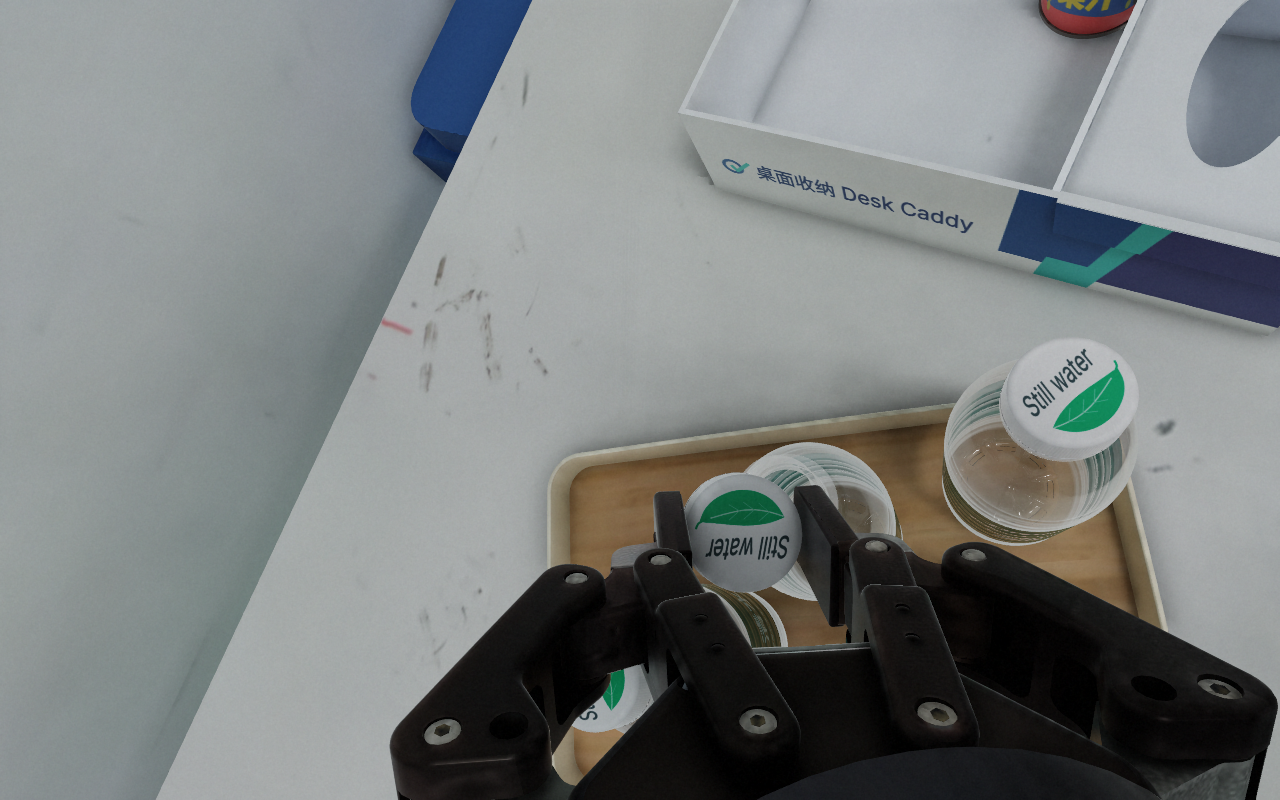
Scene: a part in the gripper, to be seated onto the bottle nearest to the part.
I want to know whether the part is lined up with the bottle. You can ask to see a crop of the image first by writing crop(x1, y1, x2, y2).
crop(640, 380, 890, 630)
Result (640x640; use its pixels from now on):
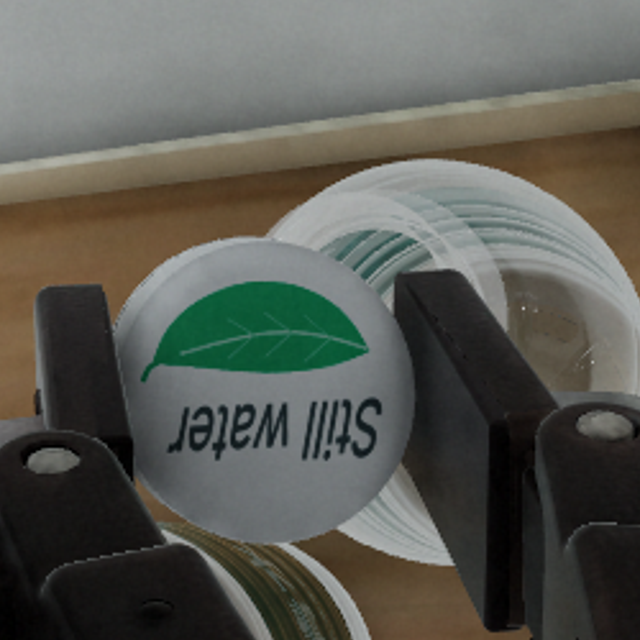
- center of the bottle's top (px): x=349, y=298
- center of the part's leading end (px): x=247, y=383
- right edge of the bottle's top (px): x=460, y=292
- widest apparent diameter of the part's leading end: 295 px
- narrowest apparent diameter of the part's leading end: 287 px
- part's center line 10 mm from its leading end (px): x=259, y=388
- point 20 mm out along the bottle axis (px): x=313, y=274
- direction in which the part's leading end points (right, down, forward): [0.00, 0.12, 0.99]

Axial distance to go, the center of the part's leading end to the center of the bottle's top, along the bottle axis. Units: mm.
Hard to tell when looking along the axis: about 5 to 28 mm. A side view would help.
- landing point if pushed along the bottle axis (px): x=269, y=391
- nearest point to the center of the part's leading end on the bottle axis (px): x=330, y=285

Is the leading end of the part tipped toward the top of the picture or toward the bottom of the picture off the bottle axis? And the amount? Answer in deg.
8.5° up

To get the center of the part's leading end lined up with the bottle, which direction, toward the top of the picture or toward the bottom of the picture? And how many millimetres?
10.5 mm up

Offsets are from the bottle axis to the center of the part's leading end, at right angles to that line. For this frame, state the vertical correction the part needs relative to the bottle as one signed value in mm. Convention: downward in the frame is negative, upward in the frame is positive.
+10.5 mm

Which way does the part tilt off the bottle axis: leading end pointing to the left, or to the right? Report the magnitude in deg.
21.0° left

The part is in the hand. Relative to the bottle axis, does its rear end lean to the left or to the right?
right
